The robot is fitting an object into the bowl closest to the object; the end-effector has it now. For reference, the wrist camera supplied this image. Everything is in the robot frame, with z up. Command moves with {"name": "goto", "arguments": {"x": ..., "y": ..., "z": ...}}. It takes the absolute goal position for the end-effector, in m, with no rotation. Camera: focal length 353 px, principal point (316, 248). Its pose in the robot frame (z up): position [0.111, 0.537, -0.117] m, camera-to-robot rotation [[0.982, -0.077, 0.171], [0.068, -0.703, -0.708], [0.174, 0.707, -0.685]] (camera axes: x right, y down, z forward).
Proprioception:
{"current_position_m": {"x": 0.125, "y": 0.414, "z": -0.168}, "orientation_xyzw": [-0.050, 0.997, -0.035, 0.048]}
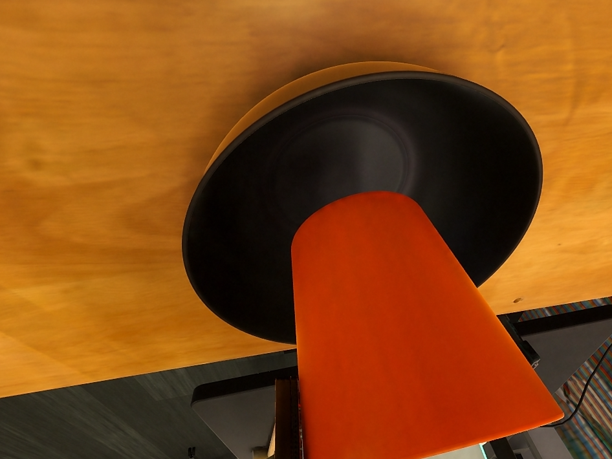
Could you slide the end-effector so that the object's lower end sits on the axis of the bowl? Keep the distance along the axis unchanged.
{"name": "goto", "arguments": {"x": 0.136, "y": 0.391, "z": -0.168}}
